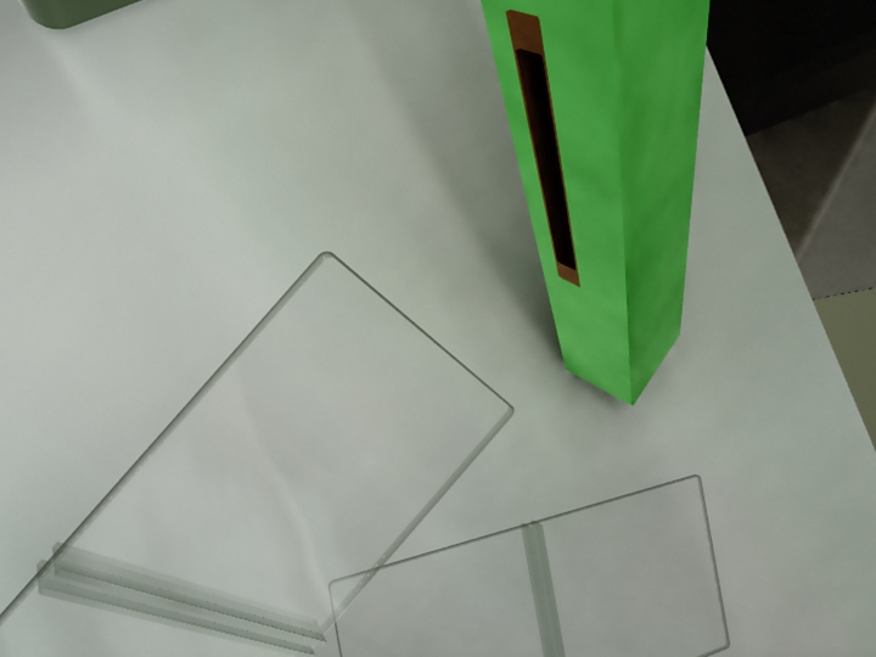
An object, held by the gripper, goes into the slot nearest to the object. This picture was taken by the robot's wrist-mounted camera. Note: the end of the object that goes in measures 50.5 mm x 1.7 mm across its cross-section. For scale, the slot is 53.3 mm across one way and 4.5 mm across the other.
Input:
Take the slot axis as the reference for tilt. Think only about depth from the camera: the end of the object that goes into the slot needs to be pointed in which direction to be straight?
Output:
Away from the camera

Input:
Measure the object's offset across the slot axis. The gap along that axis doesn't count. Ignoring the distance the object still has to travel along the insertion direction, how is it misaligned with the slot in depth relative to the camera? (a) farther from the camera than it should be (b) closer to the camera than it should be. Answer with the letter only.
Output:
b

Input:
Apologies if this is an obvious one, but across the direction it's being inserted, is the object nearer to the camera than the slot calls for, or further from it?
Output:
nearer

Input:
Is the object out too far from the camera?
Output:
No

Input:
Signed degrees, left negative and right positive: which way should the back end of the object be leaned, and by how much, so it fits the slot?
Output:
+3°

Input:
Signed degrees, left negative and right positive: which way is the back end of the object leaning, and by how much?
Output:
-3°

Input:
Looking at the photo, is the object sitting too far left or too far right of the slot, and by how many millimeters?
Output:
Too far right, 1.7 mm

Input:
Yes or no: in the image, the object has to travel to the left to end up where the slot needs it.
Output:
Yes

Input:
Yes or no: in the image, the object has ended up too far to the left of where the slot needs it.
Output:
No
